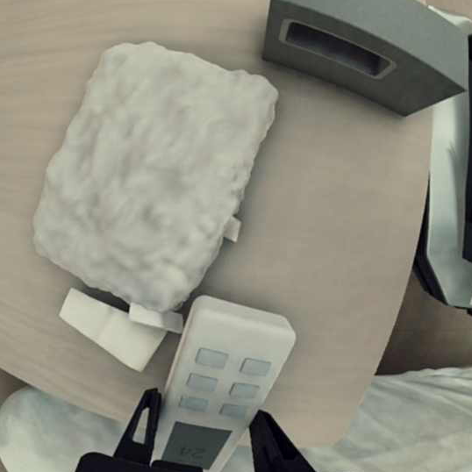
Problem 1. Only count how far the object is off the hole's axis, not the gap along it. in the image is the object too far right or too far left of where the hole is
too far left
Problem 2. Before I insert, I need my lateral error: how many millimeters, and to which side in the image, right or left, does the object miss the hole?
3 mm, left
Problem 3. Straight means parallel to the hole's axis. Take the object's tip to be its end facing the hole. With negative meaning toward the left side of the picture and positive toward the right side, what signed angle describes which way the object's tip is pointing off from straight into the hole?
+1.9°
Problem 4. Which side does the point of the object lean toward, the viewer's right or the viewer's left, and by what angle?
The viewer's right, 1.9°
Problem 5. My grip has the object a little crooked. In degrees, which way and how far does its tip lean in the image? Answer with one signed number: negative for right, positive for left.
-1.9°
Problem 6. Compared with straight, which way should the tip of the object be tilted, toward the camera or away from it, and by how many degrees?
Toward the camera, 1.6°
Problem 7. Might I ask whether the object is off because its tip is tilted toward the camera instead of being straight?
No
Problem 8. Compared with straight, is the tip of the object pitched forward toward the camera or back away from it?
The tip is pitched back away from the camera.
